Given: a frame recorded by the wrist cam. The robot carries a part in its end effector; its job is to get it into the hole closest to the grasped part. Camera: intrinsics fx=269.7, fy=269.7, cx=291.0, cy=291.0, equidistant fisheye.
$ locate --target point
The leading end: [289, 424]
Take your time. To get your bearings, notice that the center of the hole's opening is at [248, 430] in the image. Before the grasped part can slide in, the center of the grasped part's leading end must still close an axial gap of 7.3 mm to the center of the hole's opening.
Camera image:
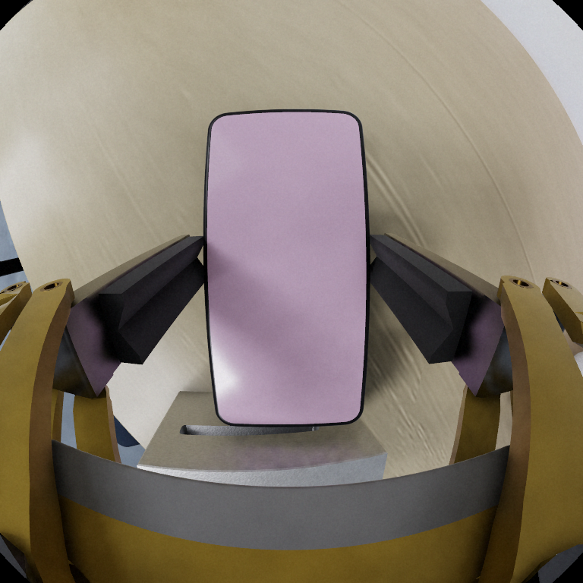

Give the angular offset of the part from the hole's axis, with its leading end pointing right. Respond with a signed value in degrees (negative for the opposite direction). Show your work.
Leading end at [289, 424]
50 mm back along its center line: [287, 330]
If it were straight, that would be at [288, 329]
The difference has a component of 1.2 px left
At about 2.2 px/mm, that's 1.2 / 2.2 = 0.5 mm
Its tail end leans asin(0.5 / 50) = 1° that way, so its leading end points right
Final answer: +1
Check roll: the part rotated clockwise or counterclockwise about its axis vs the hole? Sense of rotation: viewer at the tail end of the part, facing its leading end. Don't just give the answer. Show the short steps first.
Across its leading end, its midline runs from [225, 423] to [353, 421]
Matched to the hole, that would run from [224, 427] to [351, 417]
So it's rolled about 8° clockwise
Final answer: Clockwise
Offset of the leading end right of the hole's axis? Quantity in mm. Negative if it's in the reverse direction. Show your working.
Leading end at [289, 424], hole at [248, 430]
Gap along the axis ≈ 7.3 mm
Pushed straight in, it lands at [289, 436]
Its miss has a component of 40.5 px right
Scale that way ≈ 1.9 px/mm
Offset = 40.5 / 1.9 = 21.3 mm
Final answer: +21.3
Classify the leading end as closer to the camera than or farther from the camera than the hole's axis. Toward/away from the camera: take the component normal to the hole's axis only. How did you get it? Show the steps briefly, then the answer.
Leading end at [289, 424], hole at [248, 430]
Gap along the axis ≈ 7.3 mm
Pushed straight in, it lands at [289, 436]
Its miss has a component of 7.2 px closer to the camera
Scale that way ≈ 1.0 px/mm
Offset = 7.2 / 1.0 = 7.2 mm
Final answer: Closer
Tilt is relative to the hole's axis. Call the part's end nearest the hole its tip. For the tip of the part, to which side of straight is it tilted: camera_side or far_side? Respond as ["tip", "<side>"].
["tip", "far_side"]
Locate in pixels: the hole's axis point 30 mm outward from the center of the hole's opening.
[245, 380]
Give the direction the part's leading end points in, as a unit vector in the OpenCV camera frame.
[0.01, 1.00, 0.10]
